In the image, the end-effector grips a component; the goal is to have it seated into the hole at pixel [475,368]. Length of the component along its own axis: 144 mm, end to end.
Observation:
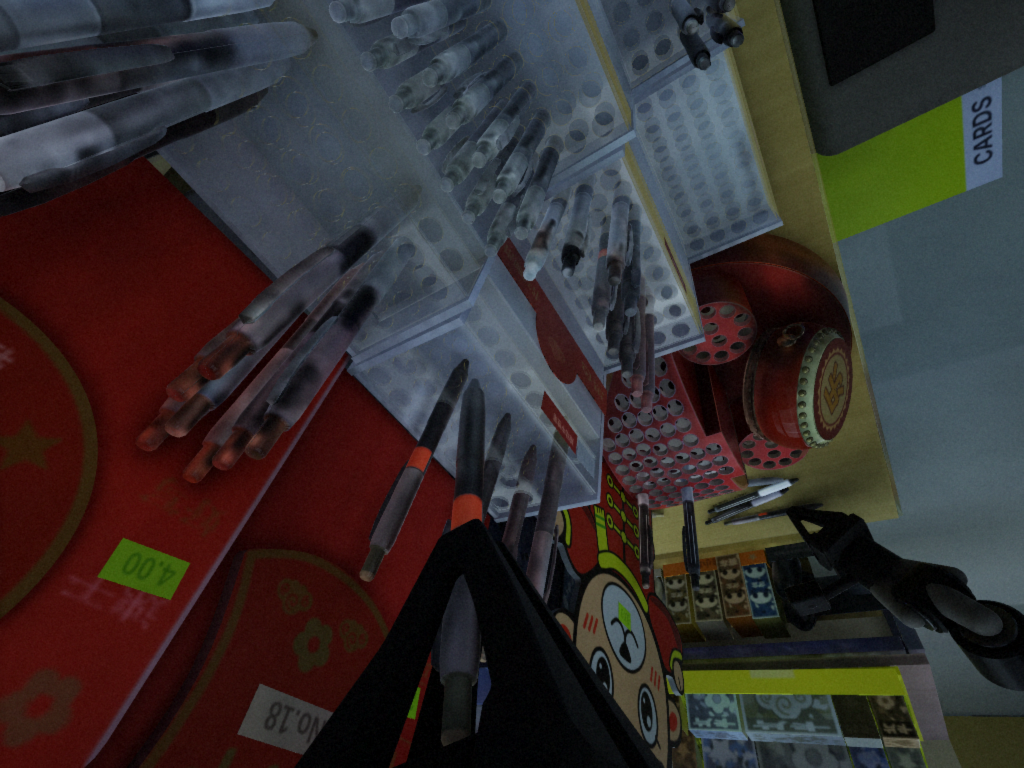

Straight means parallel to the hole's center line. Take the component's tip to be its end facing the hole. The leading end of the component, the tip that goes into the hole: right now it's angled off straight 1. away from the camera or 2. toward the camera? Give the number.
1

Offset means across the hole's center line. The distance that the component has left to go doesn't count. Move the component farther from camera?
Yes

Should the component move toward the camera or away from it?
away

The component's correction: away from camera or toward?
Away from the camera.

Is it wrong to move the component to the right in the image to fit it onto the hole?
Yes

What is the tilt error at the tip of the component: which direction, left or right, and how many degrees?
Left, 8.6°

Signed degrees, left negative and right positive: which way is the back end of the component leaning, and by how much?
+8.6°
